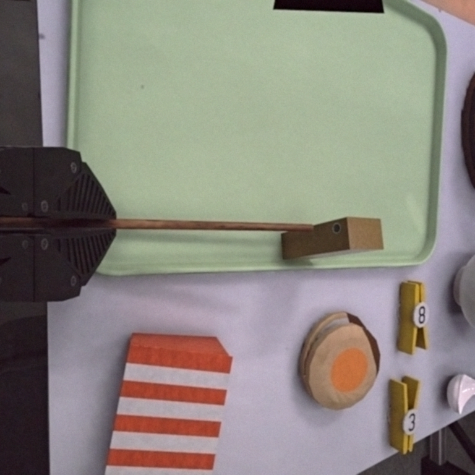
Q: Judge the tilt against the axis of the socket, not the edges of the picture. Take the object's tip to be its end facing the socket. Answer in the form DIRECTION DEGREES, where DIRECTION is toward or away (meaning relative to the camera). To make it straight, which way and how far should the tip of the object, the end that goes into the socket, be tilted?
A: away 13

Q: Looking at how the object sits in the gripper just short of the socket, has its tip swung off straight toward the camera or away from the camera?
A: Its tip has swung 13° toward the camera.

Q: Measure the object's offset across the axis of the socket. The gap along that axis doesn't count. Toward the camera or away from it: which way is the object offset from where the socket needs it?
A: Away

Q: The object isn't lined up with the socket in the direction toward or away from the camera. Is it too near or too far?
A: Too far
